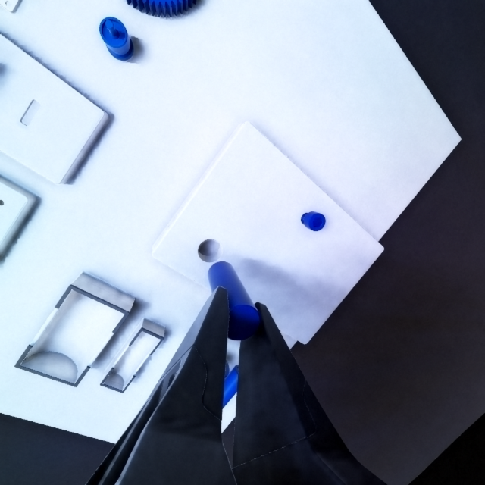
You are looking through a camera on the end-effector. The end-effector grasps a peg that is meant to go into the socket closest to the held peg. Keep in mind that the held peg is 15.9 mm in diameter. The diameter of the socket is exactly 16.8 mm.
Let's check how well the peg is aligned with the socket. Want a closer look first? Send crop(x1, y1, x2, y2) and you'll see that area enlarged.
crop(150, 230, 290, 370)
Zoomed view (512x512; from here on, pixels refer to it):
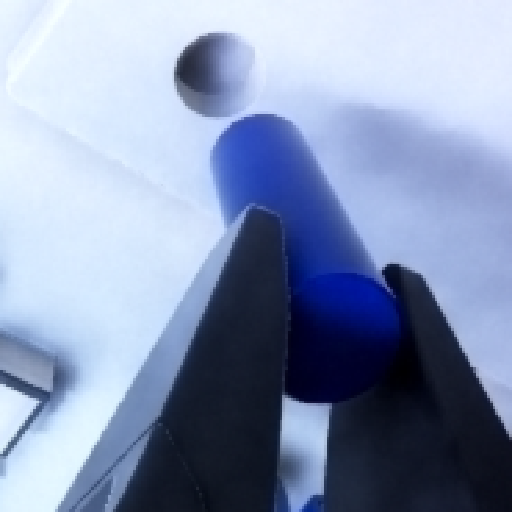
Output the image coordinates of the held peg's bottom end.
(260, 160)
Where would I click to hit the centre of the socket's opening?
(220, 75)
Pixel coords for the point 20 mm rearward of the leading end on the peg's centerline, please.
(283, 218)
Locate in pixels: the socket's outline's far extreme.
(234, 115)
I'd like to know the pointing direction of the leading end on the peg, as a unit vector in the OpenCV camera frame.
[-0.24, -0.27, 0.93]
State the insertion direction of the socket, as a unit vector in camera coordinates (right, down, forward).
[-0.23, -0.28, 0.93]
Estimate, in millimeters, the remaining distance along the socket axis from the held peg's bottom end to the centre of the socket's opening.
31.2 mm
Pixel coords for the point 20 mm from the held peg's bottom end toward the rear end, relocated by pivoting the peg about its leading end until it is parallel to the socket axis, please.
(281, 219)
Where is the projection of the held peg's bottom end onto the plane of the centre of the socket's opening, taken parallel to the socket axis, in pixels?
(236, 94)
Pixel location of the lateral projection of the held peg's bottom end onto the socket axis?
(241, 138)
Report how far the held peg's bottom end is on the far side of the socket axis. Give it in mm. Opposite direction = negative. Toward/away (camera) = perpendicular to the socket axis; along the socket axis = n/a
4.6
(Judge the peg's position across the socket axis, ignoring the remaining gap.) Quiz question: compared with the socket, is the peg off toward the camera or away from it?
Away from it
